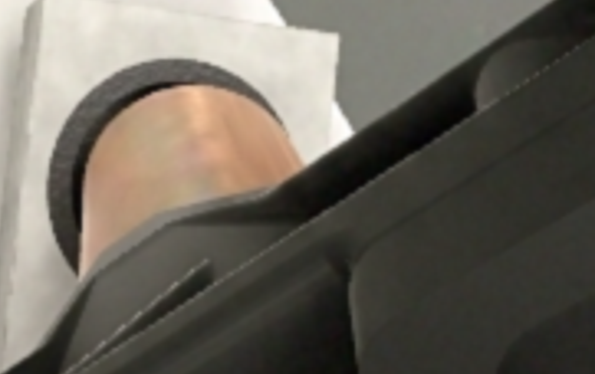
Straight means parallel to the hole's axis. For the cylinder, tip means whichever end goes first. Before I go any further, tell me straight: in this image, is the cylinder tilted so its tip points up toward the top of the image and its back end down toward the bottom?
Yes

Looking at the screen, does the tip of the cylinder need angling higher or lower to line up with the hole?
Lower

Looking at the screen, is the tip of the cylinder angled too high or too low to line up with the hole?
Too high

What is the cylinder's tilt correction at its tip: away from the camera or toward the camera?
The tip needs 8° toward the camera.

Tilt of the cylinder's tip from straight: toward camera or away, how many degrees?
Away, 8°

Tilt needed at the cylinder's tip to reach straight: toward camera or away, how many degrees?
Toward, 8°
